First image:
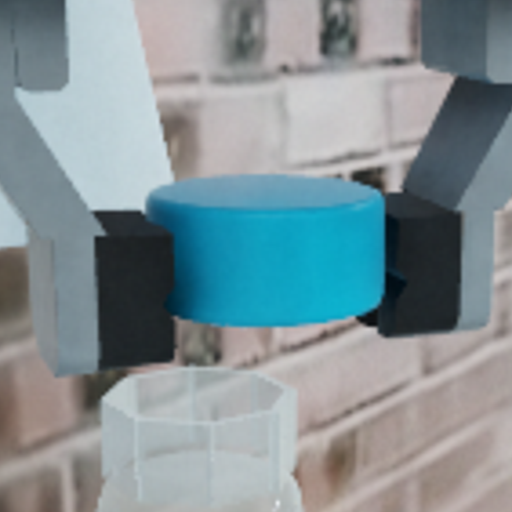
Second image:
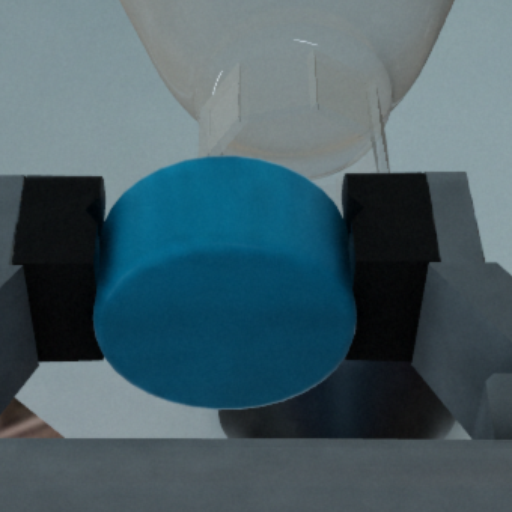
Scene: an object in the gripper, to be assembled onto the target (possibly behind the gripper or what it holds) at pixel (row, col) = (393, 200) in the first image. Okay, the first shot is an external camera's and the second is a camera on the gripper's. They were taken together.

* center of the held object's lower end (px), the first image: [267, 301]
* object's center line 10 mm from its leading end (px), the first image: [266, 227]
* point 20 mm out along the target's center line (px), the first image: [199, 247]
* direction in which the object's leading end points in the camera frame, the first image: [-0.03, 0.97, 0.26]
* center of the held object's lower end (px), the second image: [223, 243]
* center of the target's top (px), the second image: [295, 179]
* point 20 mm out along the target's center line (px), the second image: [299, 291]
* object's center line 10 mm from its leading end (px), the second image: [223, 303]
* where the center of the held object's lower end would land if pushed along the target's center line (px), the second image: [225, 177]
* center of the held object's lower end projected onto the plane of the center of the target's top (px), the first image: [267, 387]
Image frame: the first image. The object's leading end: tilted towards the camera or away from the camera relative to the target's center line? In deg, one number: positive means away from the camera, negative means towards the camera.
-0.8
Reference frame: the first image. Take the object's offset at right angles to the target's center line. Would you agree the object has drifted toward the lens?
No
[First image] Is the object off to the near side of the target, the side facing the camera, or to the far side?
far
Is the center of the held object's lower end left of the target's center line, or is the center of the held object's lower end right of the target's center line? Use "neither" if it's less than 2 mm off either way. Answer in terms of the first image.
right
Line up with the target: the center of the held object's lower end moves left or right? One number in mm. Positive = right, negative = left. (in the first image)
-8.9
